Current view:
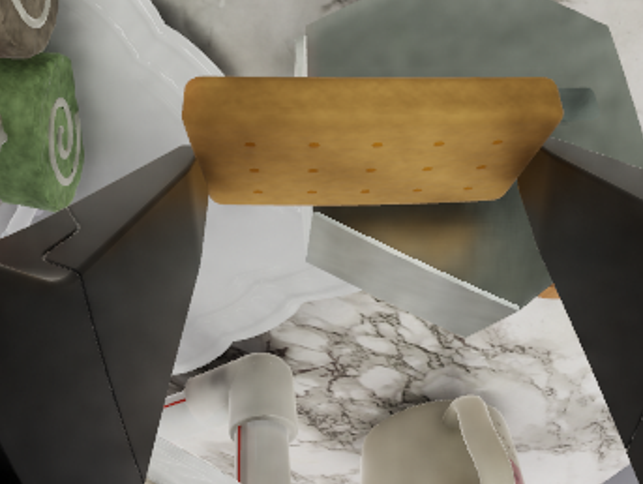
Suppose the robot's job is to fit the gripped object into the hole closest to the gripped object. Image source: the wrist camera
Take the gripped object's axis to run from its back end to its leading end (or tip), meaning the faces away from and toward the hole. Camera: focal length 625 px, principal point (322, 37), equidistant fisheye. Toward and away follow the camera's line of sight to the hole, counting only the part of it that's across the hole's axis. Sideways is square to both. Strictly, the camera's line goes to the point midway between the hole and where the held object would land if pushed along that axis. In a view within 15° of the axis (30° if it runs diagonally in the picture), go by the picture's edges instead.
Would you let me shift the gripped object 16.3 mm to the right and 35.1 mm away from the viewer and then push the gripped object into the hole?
Yes. It's already straight, so go ahead.

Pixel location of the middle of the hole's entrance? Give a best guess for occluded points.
(486, 107)

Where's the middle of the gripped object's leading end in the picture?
(359, 189)

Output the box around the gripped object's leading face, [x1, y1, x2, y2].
[213, 168, 500, 207]

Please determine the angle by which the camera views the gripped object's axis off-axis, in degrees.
23°

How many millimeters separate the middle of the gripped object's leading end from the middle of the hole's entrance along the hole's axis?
8.0 mm

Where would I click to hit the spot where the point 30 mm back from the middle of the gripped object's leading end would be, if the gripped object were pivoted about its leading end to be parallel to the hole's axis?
(382, 119)

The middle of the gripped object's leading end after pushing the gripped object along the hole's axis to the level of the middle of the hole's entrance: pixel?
(355, 203)

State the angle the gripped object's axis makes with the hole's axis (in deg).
1°
